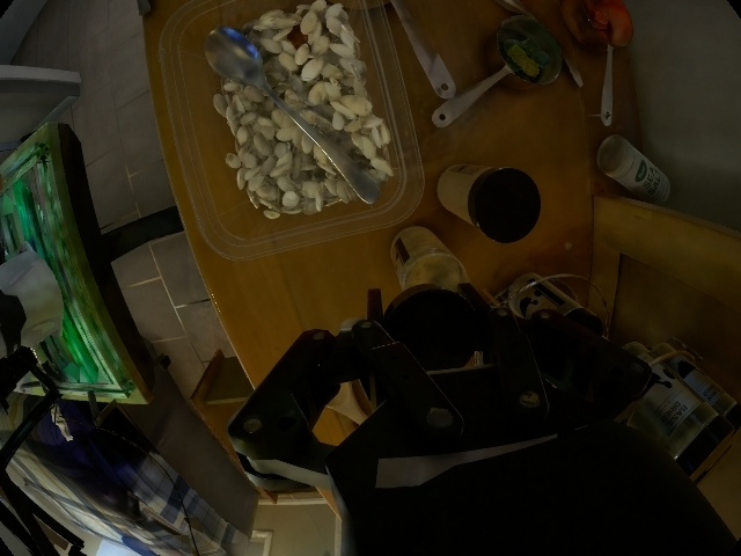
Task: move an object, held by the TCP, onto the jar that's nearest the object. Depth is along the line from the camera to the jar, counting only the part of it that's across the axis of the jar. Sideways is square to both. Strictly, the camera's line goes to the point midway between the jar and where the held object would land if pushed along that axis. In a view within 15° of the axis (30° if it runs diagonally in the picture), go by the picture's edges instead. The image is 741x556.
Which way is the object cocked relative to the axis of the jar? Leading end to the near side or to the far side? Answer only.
Far side

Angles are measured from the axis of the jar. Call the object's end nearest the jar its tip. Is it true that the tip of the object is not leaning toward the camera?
Yes

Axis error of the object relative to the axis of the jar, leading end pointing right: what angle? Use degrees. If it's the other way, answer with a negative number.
-5

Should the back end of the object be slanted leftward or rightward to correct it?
It should be slanted leftward.

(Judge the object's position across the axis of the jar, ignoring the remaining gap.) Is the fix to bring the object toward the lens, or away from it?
Away from the lens, 8.1 mm.

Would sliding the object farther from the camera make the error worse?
No

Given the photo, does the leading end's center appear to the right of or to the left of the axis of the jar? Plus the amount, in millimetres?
14.8 mm left
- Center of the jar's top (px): (440, 293)
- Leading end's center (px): (427, 328)
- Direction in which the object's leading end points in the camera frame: [-0.05, -0.19, 0.98]
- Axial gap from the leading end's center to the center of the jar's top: 39.7 mm
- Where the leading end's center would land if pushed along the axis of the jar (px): (412, 293)
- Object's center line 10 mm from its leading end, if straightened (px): (431, 340)
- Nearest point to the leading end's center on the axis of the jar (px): (460, 327)
